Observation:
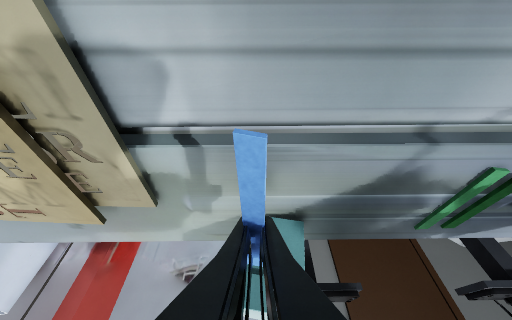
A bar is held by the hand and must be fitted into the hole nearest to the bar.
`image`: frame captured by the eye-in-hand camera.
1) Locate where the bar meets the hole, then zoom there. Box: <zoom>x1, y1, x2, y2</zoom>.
<zoom>200, 220, 300, 320</zoom>
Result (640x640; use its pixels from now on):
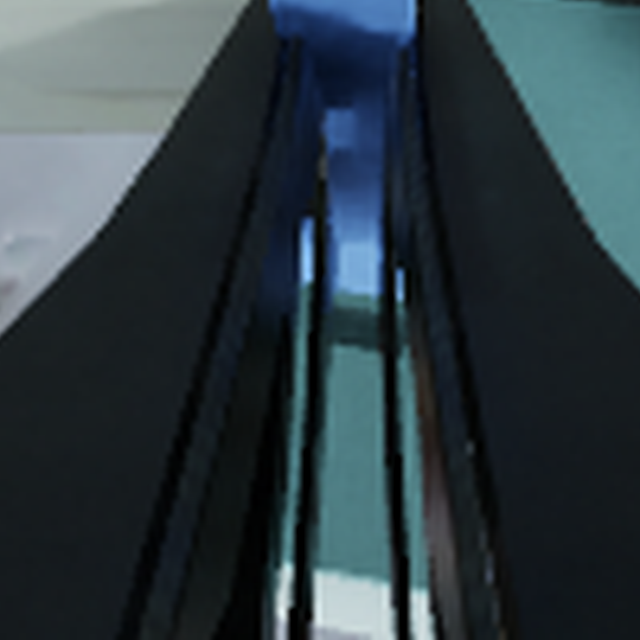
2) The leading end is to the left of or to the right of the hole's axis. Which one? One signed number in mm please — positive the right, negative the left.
0
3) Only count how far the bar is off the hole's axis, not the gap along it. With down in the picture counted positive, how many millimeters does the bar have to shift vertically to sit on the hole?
-3 mm
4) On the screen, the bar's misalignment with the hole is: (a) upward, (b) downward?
(b) downward
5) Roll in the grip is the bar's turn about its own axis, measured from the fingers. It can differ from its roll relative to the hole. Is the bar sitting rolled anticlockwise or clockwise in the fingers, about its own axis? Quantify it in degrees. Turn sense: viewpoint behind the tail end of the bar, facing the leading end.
Clockwise, 9°
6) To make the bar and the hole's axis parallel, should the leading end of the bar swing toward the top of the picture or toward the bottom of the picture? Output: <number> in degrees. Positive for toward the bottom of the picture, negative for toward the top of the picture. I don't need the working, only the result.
-7
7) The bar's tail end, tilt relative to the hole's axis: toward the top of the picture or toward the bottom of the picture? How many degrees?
Up, 7°
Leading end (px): [355, 275]
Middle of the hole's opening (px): [360, 328]
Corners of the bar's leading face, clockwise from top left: [308, 250], [408, 267], [404, 301], [302, 284]
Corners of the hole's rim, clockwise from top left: [316, 300], [409, 317], [405, 356], [309, 339]
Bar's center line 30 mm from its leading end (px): [351, 98]
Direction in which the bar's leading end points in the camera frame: [0.01, 0.79, 0.61]
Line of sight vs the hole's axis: 14°
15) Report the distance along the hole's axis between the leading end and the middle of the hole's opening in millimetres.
Unclear from nearly end-on: roughly 19 to 35 mm. A side view would settle it.
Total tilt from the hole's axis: 7°
